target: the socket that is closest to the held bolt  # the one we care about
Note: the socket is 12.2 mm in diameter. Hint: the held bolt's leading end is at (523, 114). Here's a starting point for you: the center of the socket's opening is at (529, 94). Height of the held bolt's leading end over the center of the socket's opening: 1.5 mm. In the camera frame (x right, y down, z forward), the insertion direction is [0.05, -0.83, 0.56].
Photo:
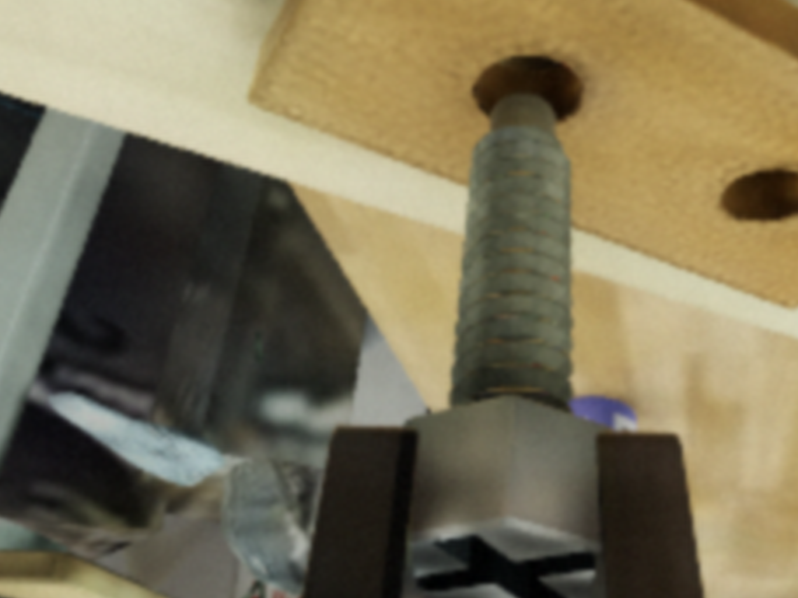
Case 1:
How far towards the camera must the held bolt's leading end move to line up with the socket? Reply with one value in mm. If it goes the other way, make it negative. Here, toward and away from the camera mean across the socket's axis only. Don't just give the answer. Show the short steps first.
Leading end at (523, 114), socket at (529, 94)
Gap along the axis ≈ 1.5 mm
Pushed straight in, it lands at (523, 104)
Its miss has a component of 10.5 px further from the camera
Scale that way ≈ 5.71 px/mm
Offset = 10.5 / 5.71 = 1.8 mm
Answer: +1.8
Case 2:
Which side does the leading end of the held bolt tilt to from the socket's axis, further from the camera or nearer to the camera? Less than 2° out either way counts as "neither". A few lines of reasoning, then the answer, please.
If it were straight, the held bolt would be seen about 50° from end-on
It's seen about 44° from end-on
Its rear end leans 50 - 44 = 6° nearer to the camera, so its leading end points further from the camera
Answer: further
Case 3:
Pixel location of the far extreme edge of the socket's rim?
(527, 128)
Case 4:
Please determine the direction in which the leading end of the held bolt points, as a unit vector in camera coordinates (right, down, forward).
[0.04, -0.75, 0.66]
